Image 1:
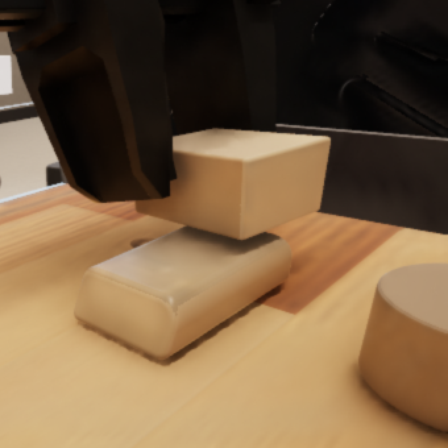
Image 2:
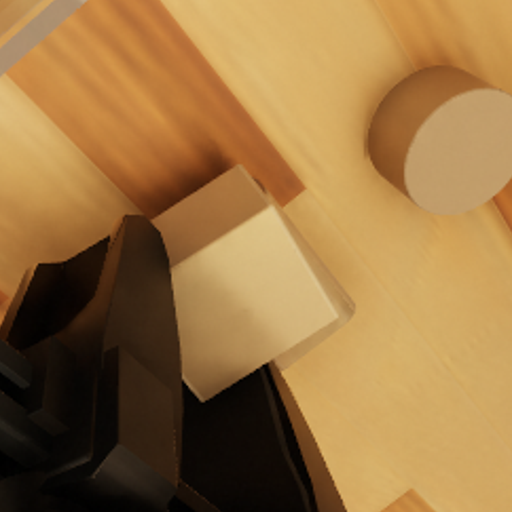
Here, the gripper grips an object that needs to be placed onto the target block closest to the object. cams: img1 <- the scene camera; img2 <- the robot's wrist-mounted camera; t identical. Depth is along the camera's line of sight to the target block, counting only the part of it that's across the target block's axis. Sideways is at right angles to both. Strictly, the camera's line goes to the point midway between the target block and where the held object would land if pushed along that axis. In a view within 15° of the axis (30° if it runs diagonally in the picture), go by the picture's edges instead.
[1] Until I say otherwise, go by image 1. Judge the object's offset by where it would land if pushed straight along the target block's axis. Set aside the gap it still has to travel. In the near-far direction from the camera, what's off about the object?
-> It's too far from the camera.
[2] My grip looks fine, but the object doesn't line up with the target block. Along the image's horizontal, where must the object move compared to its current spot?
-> To the left of it.
